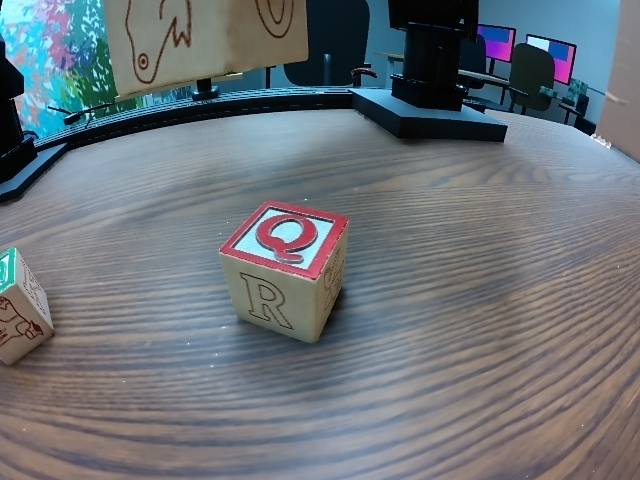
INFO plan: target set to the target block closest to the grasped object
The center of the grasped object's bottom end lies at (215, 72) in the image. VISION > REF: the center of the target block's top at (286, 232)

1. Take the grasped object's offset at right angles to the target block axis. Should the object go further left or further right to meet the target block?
right

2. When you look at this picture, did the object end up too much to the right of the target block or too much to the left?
left

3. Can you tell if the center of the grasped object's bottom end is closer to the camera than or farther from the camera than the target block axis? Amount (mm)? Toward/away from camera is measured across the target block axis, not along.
closer, 5 mm

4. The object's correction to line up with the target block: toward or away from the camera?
Away

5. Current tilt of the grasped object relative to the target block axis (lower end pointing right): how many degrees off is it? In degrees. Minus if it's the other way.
3

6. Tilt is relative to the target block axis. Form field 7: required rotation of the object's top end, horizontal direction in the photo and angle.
Right, 3°

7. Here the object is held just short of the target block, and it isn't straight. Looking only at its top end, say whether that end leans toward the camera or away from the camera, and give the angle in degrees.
Away from the camera, 2°

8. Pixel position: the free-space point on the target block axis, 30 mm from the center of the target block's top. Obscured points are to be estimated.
(282, 132)

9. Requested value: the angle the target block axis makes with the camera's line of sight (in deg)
53°

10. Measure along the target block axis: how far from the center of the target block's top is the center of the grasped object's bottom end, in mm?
46 mm

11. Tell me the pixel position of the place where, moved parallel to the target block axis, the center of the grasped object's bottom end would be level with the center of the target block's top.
(239, 248)

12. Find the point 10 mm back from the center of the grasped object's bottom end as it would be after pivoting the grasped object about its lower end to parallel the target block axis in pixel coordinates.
(212, 25)

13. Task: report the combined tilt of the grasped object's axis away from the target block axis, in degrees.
4°
